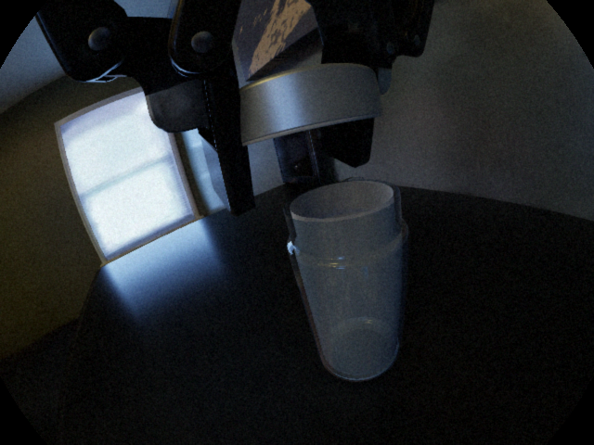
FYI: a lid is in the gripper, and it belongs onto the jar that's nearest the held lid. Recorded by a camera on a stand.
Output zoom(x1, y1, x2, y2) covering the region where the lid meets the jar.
zoom(180, 90, 480, 390)
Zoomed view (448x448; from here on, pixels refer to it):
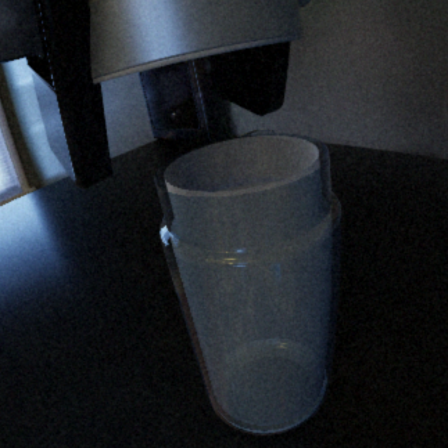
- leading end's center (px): (190, 58)
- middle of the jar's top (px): (247, 203)
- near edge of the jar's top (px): (259, 253)
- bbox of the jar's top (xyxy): [161, 170, 337, 255]
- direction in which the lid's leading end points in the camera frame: [0.23, 0.89, 0.38]
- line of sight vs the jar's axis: 64 degrees
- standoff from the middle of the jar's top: 34.8 mm
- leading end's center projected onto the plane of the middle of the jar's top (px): (223, 217)

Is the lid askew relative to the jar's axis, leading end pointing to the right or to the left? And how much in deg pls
right, 1 degree

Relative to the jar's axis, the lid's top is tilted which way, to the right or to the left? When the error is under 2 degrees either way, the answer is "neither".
neither

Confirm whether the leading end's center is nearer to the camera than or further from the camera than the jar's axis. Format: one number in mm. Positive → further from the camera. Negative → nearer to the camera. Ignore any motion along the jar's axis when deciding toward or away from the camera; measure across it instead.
-4.7

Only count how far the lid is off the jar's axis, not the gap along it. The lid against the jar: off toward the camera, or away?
toward the camera
